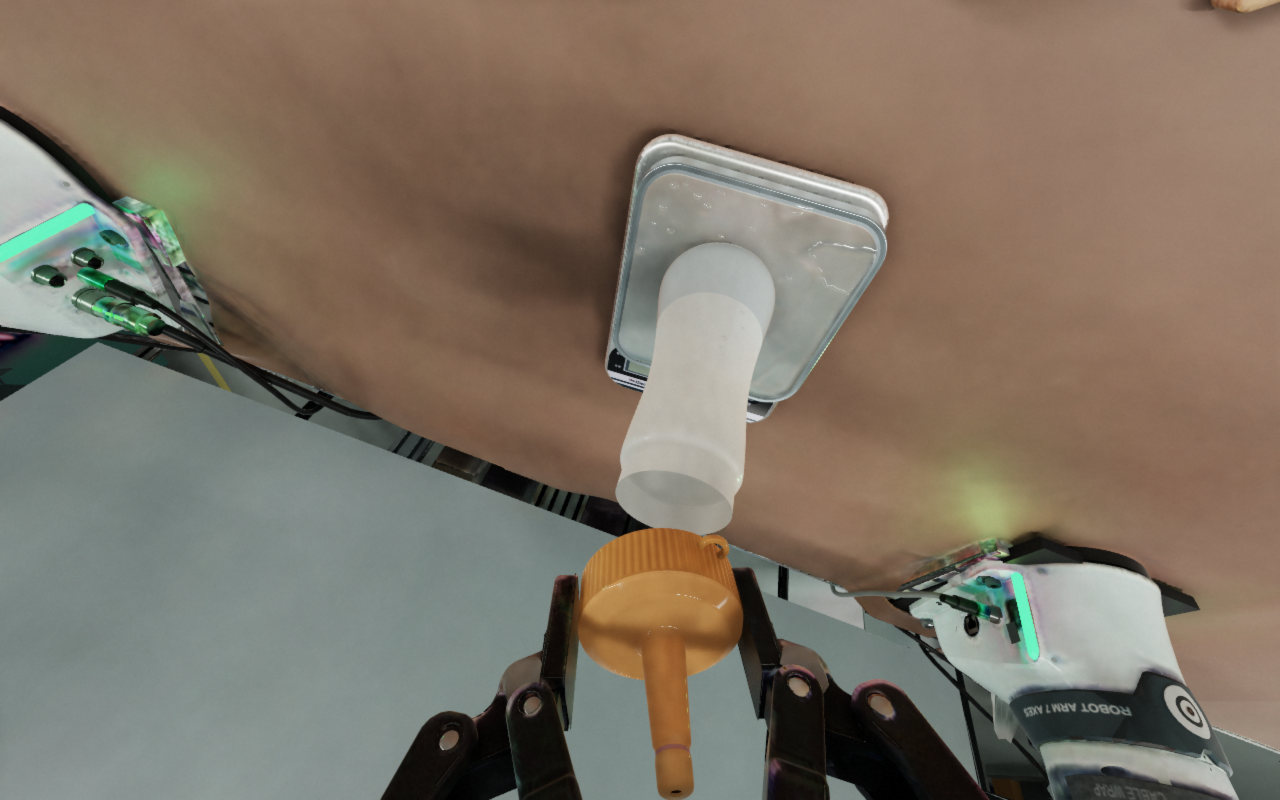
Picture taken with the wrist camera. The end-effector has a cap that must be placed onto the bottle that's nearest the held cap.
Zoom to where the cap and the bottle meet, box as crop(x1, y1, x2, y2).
crop(430, 220, 1010, 800)
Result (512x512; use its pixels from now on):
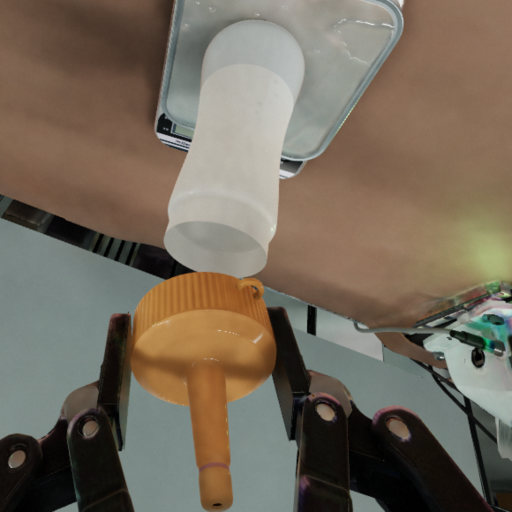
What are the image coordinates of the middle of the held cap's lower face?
(200, 321)
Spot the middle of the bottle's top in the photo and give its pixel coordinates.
(218, 227)
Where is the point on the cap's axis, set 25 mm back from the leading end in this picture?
(206, 382)
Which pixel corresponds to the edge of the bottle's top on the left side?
(167, 215)
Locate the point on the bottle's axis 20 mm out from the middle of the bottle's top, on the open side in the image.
(210, 265)
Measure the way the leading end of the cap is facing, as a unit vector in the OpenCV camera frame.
[-0.04, -0.46, 0.89]
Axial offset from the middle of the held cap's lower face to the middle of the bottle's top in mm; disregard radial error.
45.4 mm
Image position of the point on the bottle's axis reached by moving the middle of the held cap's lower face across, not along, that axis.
(198, 321)
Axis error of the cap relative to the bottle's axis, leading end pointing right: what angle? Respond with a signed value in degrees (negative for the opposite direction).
-14
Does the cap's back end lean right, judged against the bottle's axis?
Yes
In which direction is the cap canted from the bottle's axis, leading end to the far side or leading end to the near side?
Far side
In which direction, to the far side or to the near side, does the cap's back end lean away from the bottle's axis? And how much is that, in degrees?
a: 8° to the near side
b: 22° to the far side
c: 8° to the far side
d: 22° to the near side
d
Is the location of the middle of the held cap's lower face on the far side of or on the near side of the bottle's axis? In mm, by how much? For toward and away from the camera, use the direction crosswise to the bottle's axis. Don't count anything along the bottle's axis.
0.5 mm to the near side
